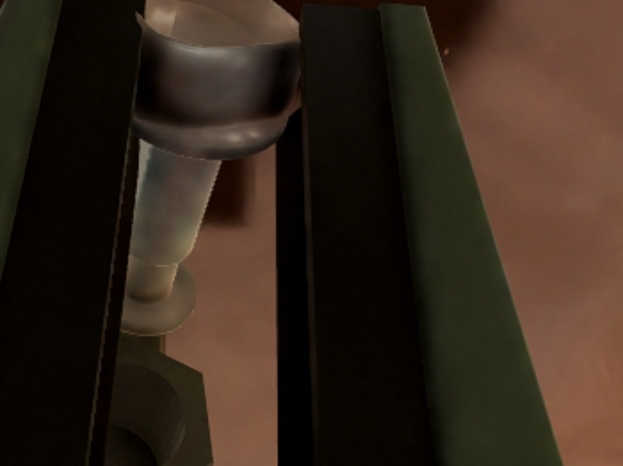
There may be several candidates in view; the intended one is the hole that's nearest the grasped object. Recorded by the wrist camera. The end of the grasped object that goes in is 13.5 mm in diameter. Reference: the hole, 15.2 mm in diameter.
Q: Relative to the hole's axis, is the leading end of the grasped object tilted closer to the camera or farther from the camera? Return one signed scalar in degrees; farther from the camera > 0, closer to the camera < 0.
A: -6

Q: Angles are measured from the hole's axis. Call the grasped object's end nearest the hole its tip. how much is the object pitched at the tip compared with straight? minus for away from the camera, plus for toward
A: +6°

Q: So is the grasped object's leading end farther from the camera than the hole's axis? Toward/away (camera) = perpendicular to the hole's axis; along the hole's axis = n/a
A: yes

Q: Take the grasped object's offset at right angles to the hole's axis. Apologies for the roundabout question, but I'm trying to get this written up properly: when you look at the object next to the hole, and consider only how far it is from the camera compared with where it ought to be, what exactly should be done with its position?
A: Move it closer to the camera

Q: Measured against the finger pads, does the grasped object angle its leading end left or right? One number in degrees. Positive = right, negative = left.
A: -8
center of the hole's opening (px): (126, 416)
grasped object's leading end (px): (141, 296)
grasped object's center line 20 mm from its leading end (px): (173, 176)
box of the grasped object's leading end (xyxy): [86, 255, 195, 339]
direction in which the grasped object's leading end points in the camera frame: [-0.26, 0.77, 0.58]
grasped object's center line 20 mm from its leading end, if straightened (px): (175, 190)
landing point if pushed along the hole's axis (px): (123, 350)
